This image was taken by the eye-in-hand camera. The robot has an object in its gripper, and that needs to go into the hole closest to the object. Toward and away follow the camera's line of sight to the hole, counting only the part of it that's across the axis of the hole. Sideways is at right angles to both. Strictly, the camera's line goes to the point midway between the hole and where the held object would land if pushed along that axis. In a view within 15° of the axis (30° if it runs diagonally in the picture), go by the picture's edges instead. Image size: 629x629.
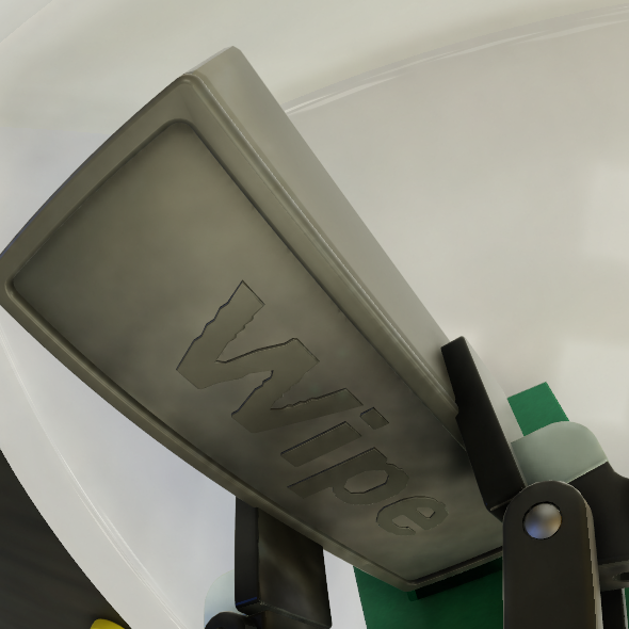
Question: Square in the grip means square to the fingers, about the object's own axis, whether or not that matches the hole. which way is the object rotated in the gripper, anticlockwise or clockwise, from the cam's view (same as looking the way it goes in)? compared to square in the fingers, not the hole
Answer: clockwise
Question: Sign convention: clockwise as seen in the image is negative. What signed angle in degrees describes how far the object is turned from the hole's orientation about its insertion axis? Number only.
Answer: -4
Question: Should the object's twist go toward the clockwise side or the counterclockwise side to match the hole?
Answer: counterclockwise
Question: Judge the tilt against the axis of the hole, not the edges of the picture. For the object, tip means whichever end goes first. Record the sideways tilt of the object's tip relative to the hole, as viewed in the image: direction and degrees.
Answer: Right, 13°
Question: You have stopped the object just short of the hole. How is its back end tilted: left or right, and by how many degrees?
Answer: Left, 13°
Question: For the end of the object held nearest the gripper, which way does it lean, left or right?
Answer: left
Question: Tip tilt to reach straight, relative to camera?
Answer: 5° away from the camera.
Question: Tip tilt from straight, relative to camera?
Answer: 5° toward the camera.
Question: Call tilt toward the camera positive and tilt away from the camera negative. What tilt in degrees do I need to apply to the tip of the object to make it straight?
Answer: -5°
